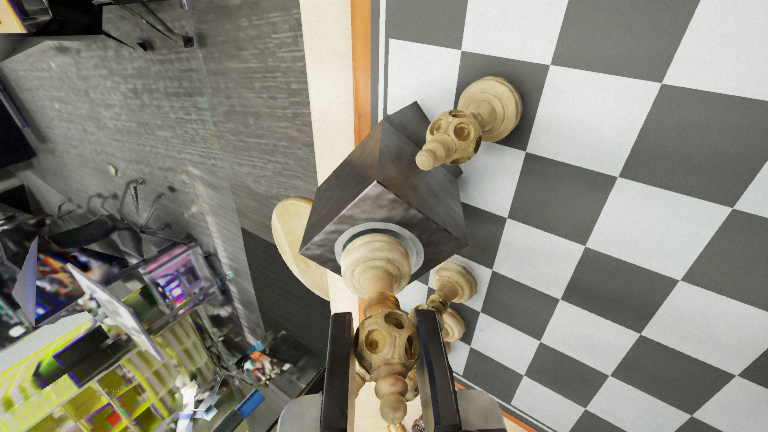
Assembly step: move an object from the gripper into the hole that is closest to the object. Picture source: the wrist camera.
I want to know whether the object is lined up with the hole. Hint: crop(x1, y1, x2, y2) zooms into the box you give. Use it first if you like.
crop(220, 82, 570, 432)
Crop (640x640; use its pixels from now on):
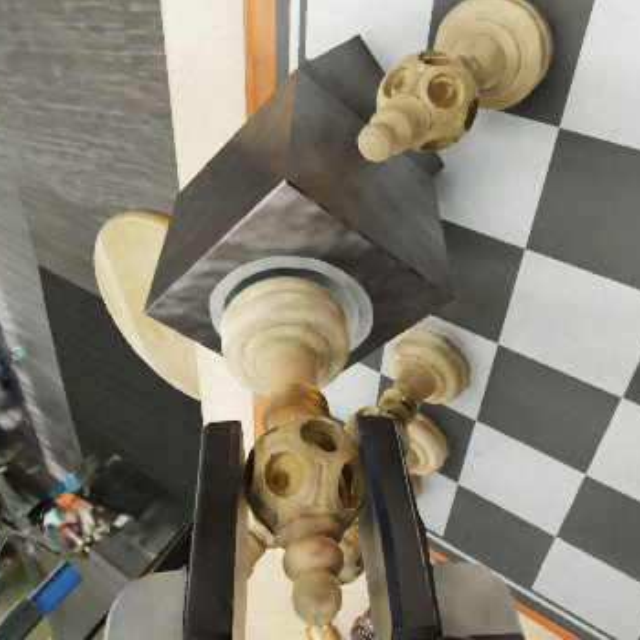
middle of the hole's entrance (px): (290, 316)
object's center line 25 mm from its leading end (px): (291, 402)
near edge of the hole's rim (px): (294, 267)
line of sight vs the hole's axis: 48 degrees
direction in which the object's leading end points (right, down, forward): [-0.09, -0.53, 0.84]
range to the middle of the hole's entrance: 16.4 cm
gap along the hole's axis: 6.2 mm
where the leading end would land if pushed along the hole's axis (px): (285, 304)
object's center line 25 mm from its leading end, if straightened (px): (276, 416)
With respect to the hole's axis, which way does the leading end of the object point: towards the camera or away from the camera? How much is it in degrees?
10 degrees away
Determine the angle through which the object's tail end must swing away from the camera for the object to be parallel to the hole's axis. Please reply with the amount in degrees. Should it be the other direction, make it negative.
10
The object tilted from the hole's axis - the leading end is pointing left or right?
left
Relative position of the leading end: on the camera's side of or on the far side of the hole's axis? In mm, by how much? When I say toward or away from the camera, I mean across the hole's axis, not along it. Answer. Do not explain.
4.0 mm to the camera's side
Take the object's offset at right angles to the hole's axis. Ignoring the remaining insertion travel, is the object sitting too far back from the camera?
No.
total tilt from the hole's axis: 12 degrees
